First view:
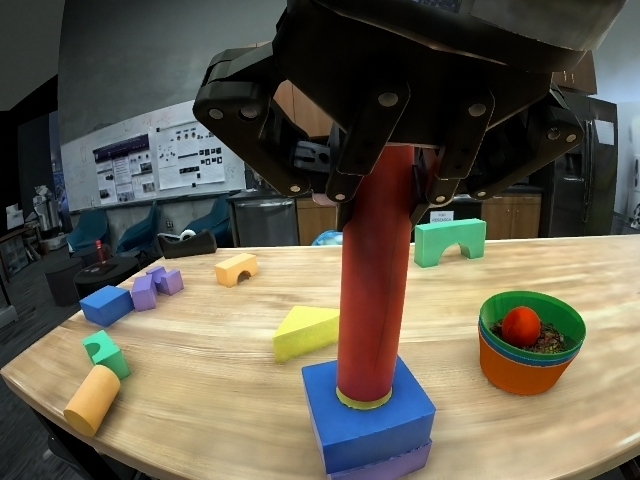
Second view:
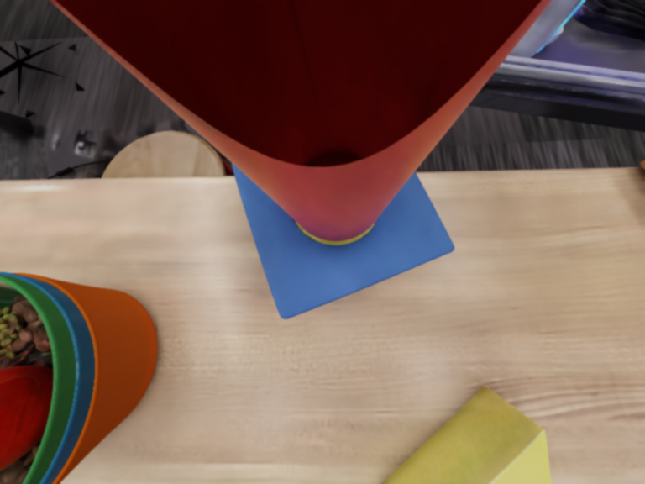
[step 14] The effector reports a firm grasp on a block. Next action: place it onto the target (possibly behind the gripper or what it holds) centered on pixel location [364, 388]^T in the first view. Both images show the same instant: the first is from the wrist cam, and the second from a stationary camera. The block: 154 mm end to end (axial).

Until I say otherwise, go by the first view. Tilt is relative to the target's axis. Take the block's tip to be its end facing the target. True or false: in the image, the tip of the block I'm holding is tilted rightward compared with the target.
False

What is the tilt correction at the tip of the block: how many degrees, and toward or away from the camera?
3° away from the camera

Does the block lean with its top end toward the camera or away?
away

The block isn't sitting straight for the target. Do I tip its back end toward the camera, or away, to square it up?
Toward
